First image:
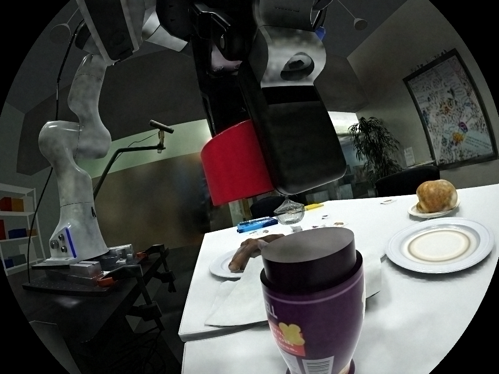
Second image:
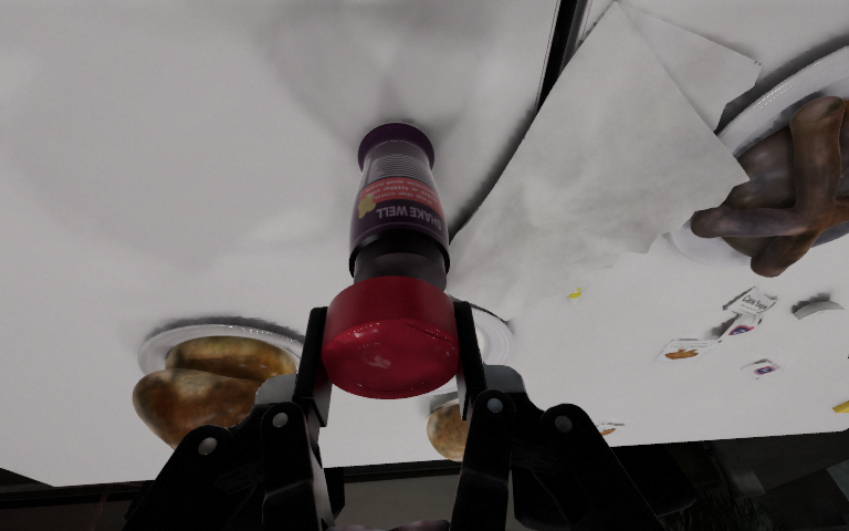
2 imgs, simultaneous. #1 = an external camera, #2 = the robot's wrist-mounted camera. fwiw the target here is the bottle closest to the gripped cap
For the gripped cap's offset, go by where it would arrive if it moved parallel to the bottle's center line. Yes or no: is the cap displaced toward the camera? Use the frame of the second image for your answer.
Yes
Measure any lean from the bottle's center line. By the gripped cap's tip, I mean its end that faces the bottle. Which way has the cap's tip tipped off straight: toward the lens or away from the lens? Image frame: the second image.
Away from the lens, by 3°.
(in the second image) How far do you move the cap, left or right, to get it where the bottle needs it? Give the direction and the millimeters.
3.9 mm right
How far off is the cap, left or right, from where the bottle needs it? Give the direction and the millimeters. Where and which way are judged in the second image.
3.9 mm left
